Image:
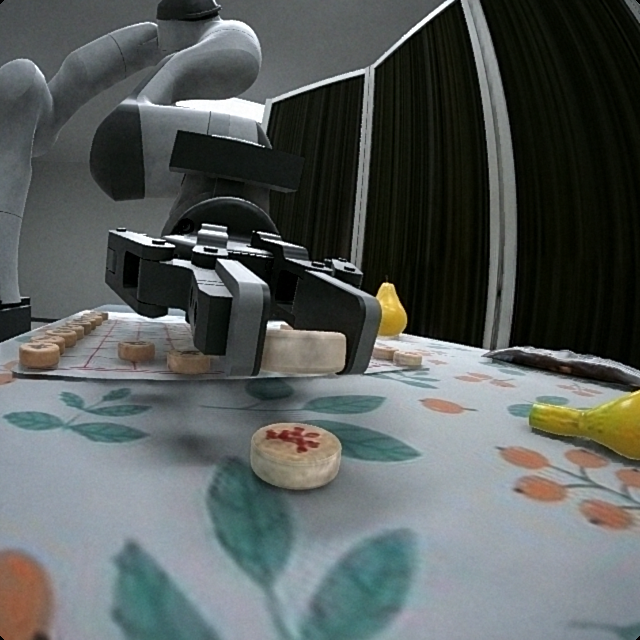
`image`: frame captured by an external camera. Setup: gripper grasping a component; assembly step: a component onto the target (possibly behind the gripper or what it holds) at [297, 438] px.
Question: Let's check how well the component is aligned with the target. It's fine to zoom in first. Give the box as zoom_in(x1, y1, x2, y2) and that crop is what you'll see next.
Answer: zoom_in(220, 320, 420, 520)
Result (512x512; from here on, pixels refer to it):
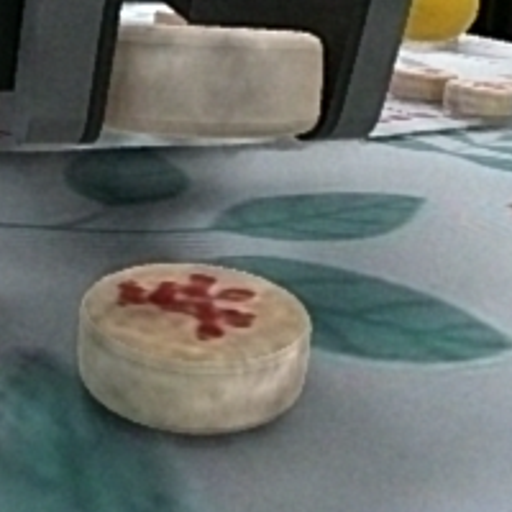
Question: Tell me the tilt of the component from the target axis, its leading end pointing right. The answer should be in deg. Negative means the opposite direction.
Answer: +2.8
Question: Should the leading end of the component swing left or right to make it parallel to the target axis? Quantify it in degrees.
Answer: left, 2.8°
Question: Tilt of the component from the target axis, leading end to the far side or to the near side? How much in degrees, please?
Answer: near side, 6.7°
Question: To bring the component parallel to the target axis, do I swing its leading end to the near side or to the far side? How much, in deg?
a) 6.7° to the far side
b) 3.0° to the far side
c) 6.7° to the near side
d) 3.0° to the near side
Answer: a
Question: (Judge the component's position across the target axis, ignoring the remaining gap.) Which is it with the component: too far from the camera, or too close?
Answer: Too close to the camera, 1.1 mm.
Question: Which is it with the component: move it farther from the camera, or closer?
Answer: Move it farther from the camera, 1.1 mm.
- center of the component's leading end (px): (193, 124)
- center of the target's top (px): (197, 303)
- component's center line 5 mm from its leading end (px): (195, 74)
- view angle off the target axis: 64.4°
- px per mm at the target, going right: 9.4
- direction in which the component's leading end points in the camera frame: [-0.05, 1.00, -0.06]
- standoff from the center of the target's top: 20.0 mm
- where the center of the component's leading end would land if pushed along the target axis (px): (177, 306)
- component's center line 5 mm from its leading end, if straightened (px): (197, 75)
